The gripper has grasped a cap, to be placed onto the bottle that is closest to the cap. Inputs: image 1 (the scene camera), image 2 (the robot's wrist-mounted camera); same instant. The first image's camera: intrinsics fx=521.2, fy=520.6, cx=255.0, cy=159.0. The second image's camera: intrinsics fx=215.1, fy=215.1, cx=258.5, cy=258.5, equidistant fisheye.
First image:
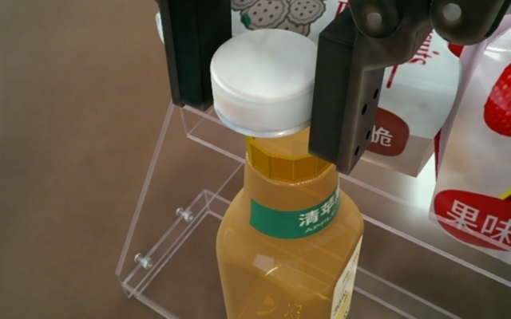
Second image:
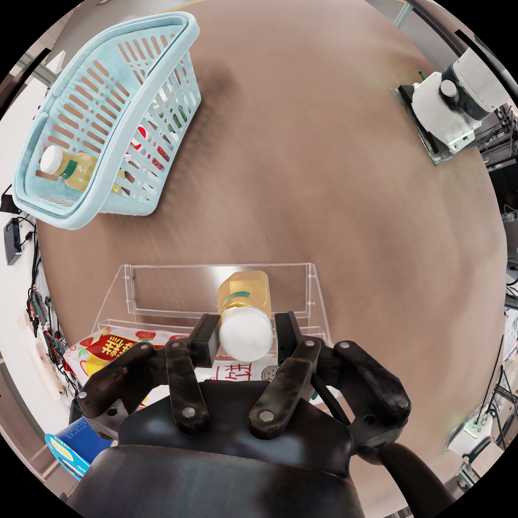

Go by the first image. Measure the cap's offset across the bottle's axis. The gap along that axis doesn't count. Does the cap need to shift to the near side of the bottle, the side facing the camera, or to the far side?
near
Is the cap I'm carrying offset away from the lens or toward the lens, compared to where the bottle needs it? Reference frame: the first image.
It's offset away from the lens.
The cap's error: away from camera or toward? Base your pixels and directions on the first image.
Away from the camera.
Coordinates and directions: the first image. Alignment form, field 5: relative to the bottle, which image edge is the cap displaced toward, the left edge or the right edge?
Left edge
